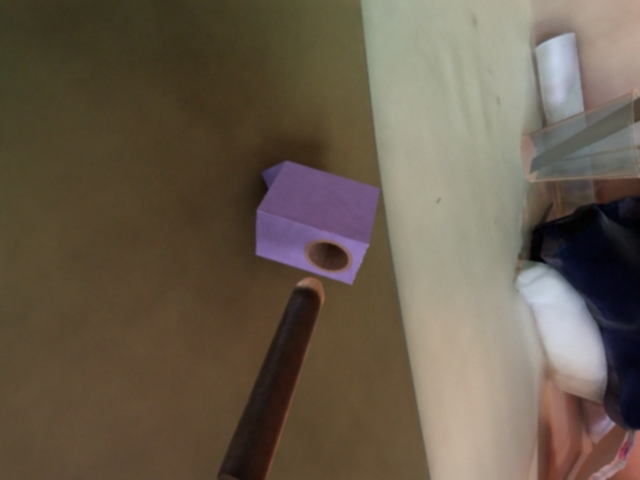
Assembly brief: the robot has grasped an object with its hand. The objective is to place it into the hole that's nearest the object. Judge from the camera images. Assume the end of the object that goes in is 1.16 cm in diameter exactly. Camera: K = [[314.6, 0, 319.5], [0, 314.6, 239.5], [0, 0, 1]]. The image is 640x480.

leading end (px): [312, 283]
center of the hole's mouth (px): [328, 257]
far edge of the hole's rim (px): [324, 269]
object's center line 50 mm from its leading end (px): [256, 435]
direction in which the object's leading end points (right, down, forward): [0.27, -0.69, 0.67]
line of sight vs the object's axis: 56 degrees

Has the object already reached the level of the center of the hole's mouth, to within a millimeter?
no
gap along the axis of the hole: 18.9 mm
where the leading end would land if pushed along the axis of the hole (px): [324, 246]
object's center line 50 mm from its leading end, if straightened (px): [261, 437]

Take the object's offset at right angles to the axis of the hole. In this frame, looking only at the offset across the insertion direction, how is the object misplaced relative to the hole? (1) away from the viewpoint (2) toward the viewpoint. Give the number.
2

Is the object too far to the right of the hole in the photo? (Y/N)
N

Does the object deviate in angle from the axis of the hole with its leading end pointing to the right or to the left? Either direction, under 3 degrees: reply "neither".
neither

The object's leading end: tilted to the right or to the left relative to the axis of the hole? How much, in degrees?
right, 1 degree
